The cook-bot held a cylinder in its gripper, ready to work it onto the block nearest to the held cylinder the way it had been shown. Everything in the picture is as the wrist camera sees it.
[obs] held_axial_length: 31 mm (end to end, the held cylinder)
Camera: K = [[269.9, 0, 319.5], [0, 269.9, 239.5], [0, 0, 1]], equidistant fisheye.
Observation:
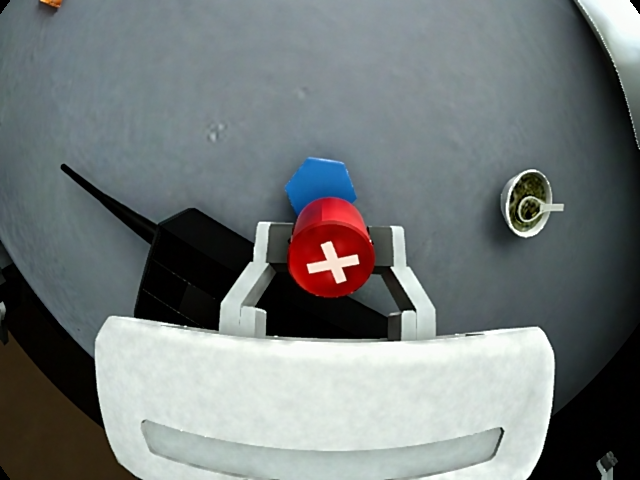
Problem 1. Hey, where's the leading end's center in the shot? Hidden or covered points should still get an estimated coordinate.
(329, 230)

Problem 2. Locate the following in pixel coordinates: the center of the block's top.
(321, 192)

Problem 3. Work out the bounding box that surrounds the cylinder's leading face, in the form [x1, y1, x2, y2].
[295, 197, 363, 260]

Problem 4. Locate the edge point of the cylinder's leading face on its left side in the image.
(295, 229)

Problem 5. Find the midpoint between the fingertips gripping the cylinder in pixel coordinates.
(330, 225)

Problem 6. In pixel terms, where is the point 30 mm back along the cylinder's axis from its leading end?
(331, 262)

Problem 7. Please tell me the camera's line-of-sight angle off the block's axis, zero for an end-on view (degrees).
8.6 deg

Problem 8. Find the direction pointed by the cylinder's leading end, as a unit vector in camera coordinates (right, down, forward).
[0.02, -0.40, 0.91]

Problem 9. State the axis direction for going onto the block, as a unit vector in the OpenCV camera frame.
[0.00, -0.32, 0.95]

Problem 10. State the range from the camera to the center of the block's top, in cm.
12.1 cm

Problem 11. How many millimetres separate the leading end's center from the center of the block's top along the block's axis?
Can't tell exactly from nearly end-on: roughly 0 to 12 mm. A side view would help.

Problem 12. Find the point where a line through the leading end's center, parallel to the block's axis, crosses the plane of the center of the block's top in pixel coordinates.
(329, 228)

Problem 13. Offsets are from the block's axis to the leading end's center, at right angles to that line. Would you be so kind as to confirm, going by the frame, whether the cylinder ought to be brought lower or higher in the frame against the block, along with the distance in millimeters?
Higher, 16.6 mm

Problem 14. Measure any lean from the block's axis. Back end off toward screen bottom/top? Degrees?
Toward screen bottom, 5.3°

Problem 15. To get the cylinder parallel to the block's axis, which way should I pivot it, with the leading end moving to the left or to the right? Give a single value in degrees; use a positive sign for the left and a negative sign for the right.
+1.1
